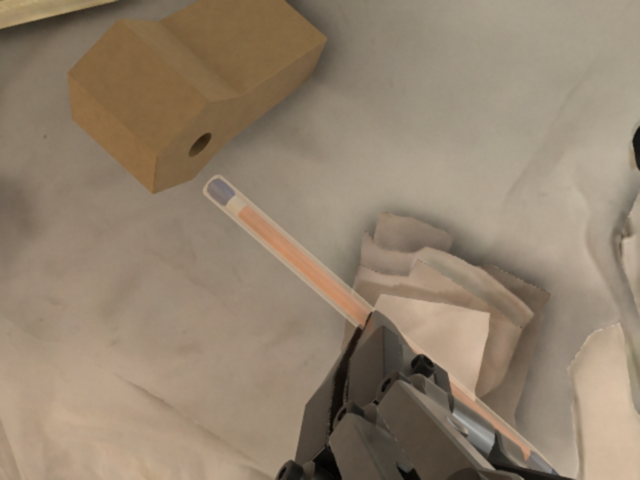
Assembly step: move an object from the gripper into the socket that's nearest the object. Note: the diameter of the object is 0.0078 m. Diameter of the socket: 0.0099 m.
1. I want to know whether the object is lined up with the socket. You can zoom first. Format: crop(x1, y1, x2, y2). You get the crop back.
crop(90, 100, 260, 270)
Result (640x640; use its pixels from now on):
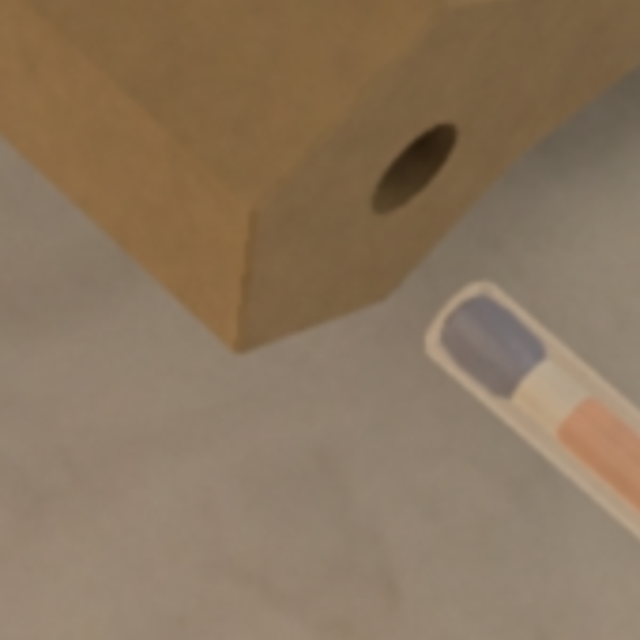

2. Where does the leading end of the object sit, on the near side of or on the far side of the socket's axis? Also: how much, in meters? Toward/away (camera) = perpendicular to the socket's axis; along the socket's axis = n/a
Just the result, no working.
Near side, 0.0016 m

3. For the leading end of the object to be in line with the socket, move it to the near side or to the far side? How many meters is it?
Far side, 0.0016 m

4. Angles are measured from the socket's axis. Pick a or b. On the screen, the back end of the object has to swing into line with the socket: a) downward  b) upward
a
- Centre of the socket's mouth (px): [414, 169]
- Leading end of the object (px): [453, 312]
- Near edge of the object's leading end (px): [443, 304]
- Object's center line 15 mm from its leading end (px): [591, 432]
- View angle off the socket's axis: 71 degrees
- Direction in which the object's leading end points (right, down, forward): [-0.76, -0.65, 0.06]

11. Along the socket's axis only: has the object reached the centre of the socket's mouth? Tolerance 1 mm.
No
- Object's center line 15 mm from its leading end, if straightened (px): [587, 435]
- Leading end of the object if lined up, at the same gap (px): [512, 258]
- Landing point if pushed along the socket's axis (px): [355, 222]
